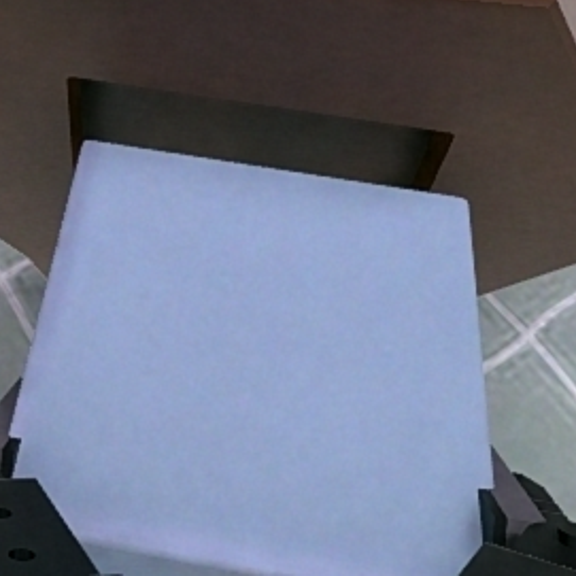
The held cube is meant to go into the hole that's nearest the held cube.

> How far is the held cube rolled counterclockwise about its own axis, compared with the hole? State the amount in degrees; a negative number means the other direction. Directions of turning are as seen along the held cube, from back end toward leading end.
1
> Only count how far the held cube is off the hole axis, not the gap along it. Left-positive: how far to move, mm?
4 mm
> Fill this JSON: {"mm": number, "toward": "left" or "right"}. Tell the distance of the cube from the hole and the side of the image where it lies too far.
{"mm": 4, "toward": "right"}
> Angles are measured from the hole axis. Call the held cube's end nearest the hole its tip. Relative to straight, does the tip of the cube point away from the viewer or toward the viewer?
away
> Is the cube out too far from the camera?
Yes
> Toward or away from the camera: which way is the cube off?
Away from the camera
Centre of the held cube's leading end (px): (252, 278)
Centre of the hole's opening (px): (239, 189)
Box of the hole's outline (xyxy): [46, 75, 462, 278]
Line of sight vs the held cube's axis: 55°
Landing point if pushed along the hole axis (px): (259, 201)
